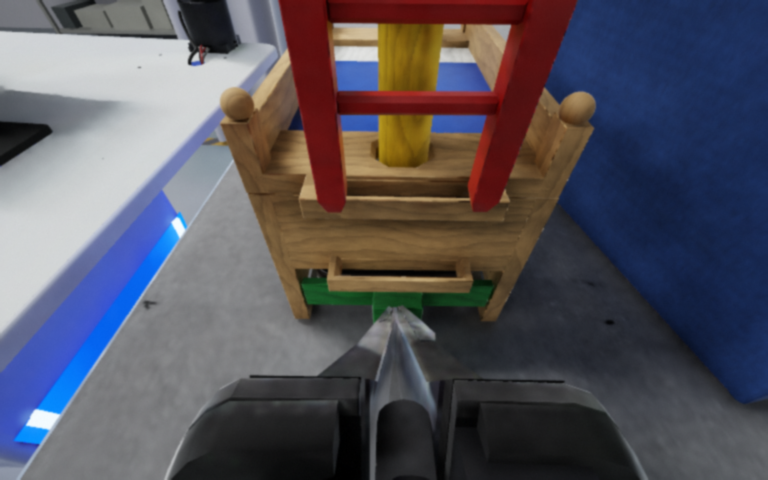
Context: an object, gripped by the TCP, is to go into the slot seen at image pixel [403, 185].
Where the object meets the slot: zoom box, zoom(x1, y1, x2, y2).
zoom(240, 0, 590, 350)
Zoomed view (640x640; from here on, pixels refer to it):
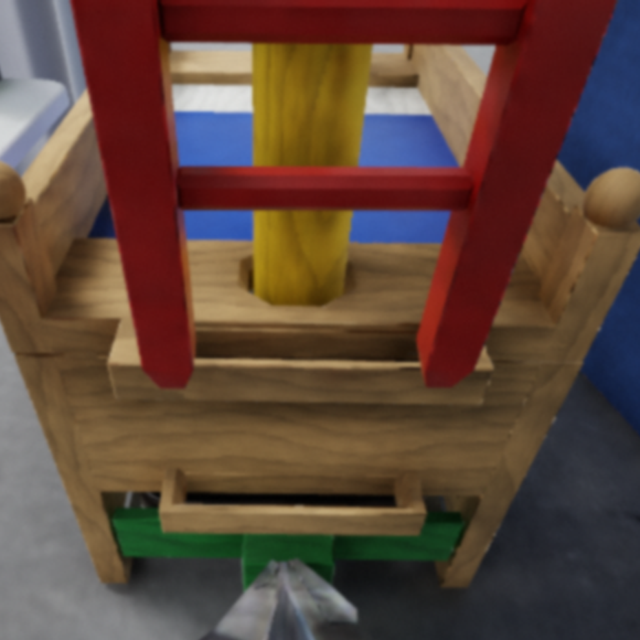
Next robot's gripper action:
Tilt the object's tail end 3° away from the camera, pivoting on its leading end. Move the object 1 mm left and 14 mm away from the camera. Then guide it straight in.
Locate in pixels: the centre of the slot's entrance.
(299, 339)
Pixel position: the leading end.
(305, 380)
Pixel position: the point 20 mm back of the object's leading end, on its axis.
(316, 261)
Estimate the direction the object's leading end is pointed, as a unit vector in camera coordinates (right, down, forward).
[-0.01, 0.65, 0.76]
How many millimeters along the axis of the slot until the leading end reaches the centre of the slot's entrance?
3 mm
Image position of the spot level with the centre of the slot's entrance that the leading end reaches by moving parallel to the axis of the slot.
(304, 394)
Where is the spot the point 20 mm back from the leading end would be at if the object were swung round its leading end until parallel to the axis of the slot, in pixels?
(315, 256)
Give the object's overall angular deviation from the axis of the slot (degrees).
3°
